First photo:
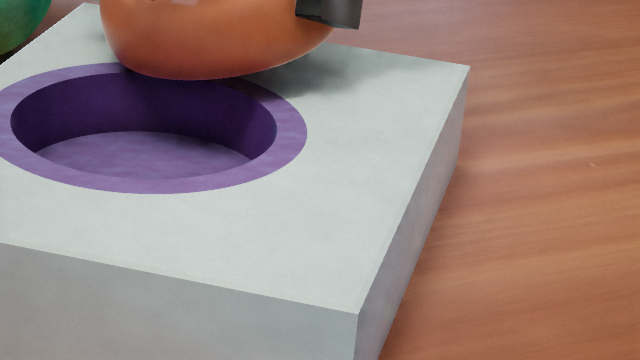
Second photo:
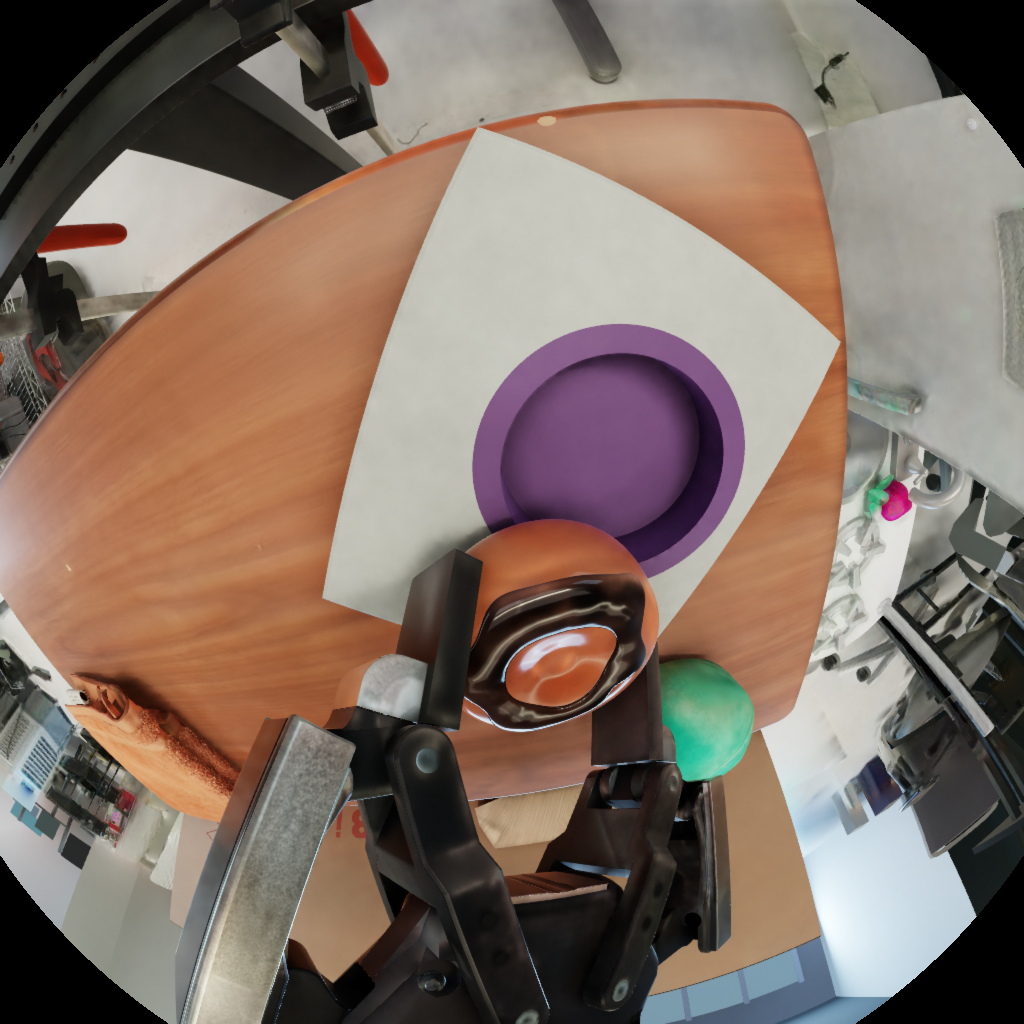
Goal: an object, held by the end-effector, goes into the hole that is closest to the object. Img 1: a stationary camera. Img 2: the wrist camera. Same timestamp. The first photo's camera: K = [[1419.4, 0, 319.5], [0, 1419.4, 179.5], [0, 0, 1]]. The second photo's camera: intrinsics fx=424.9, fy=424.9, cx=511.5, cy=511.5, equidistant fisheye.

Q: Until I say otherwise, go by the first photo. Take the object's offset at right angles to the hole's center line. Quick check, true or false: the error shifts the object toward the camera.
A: False
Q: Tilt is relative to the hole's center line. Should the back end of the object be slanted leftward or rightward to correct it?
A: It should be slanted rightward.
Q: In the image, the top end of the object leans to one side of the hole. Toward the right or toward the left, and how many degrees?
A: Toward the left, 11.5°
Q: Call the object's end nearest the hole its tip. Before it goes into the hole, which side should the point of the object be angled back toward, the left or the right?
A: It should be angled back toward the left.
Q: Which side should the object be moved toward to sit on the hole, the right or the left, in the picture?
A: left
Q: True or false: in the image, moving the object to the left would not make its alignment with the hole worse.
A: True
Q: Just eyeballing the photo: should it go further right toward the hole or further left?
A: It should go further left.
